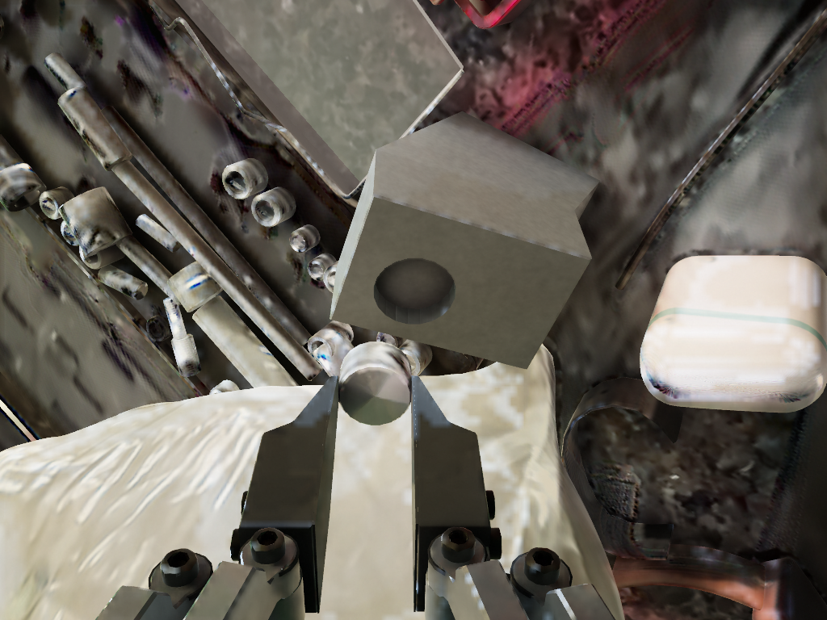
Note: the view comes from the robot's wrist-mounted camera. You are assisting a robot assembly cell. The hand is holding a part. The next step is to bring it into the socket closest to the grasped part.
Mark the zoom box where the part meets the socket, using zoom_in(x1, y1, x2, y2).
zoom_in(230, 220, 520, 510)
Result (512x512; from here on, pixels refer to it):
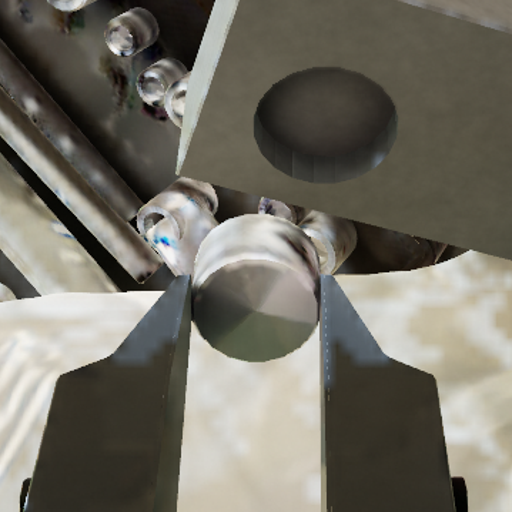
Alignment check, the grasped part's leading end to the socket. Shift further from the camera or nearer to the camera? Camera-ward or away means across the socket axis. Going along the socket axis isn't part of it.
Nearer
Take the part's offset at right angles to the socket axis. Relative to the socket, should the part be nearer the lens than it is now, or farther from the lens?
Nearer
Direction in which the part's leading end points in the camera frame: [-0.02, -0.46, 0.89]
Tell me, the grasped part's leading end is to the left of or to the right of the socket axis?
Left
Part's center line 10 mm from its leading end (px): (256, 303)
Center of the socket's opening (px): (325, 127)
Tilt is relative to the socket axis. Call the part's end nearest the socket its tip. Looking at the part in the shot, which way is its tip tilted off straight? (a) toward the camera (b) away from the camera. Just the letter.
b
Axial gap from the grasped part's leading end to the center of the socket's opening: 24.1 mm
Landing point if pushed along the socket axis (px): (262, 164)
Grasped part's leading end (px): (258, 265)
